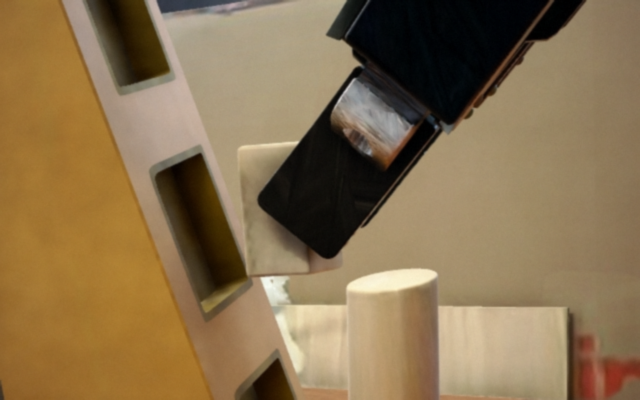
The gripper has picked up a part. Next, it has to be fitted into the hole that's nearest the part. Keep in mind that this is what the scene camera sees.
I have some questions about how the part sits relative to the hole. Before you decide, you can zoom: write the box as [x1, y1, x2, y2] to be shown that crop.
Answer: [100, 90, 360, 350]
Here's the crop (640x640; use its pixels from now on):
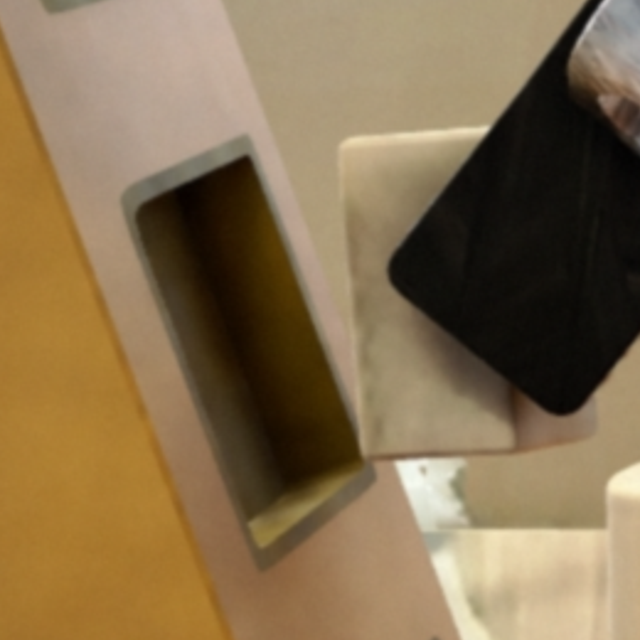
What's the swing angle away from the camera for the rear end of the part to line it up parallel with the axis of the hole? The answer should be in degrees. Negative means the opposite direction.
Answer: -1
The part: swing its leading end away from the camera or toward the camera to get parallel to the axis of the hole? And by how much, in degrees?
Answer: 1° away
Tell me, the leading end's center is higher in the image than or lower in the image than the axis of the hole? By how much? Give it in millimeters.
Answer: 0 mm
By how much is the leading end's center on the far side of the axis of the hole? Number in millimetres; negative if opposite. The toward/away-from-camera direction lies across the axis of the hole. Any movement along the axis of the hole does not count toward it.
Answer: 0
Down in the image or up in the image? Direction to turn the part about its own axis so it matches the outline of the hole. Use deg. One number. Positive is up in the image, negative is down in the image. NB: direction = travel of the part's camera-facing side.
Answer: -10
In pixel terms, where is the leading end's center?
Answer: (396, 297)
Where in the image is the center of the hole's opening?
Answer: (253, 344)
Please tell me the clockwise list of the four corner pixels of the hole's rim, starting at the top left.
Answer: (128, 208), (249, 153), (367, 467), (258, 552)
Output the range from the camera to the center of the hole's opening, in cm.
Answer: 34.3 cm
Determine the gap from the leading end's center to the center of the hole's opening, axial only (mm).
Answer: 15
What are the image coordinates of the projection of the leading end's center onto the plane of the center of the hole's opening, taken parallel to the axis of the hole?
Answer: (253, 346)
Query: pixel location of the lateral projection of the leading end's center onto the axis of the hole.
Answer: (396, 294)
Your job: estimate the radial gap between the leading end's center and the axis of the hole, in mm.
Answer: 0
